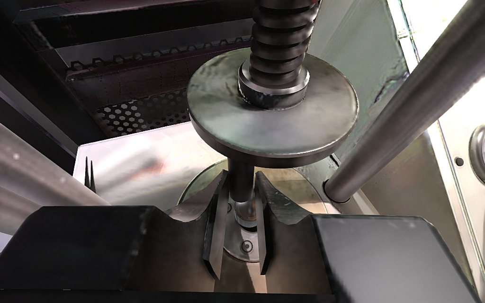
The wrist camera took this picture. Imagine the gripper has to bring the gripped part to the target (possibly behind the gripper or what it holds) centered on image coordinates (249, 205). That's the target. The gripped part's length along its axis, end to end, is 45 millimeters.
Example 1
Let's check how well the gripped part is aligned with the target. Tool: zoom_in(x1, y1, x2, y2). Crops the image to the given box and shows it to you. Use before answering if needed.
zoom_in(180, 140, 280, 240)
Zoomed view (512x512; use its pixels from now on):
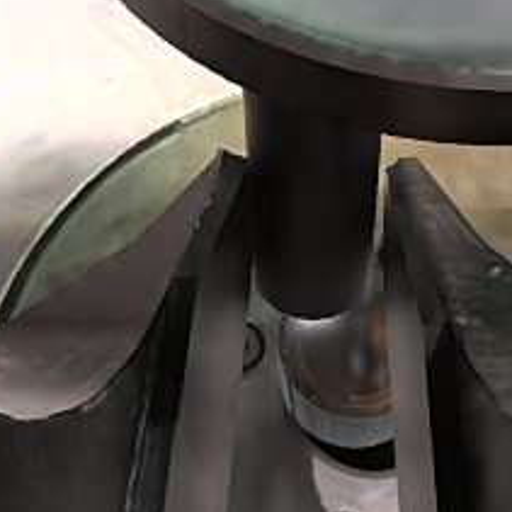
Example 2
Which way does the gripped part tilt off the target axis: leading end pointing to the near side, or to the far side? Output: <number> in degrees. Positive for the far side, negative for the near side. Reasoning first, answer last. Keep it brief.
Leading end at (312, 271)
30 mm back along its center line: (313, 138)
If it were straight, that would be at (314, 172)
The difference has a component of 36.0 px to the far side
At about 6.62 px/mm, that's 36.0 / 6.62 = 5.4 mm
Its back end leans asin(5.4 / 30) = 10° that way, so its leading end points to the near side
So: -10
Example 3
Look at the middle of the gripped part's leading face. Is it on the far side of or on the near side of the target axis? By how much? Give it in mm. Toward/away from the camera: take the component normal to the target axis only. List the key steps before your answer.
Leading end at (312, 271), target at (358, 332)
Gap along the axis ≈ 4.3 mm
Pushed straight on, it lands at (312, 283)
Its miss has a component of 45.7 px to the far side
Scale that way ≈ 6.19 px/mm
Offset = 45.7 / 6.19 = 7.4 mm
So: 7.4 mm to the far side
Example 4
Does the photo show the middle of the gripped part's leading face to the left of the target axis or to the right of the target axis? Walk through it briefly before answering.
Leading end at (312, 271), target at (358, 332)
Gap along the axis ≈ 4.3 mm
Pushed straight on, it lands at (312, 283)
Its miss has a component of 49.1 px left
Scale that way ≈ 6.53 px/mm
Offset = 49.1 / 6.53 = 7.5 mm
So: left
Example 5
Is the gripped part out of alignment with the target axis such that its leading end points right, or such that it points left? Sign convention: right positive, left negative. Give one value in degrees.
1
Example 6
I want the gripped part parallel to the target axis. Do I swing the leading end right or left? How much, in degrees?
1° left
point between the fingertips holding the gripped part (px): (313, 149)
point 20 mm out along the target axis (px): (364, 277)
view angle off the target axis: 21°
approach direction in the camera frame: [-0.02, 0.59, 0.80]
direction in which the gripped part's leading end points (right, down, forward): [-0.01, 0.73, 0.68]
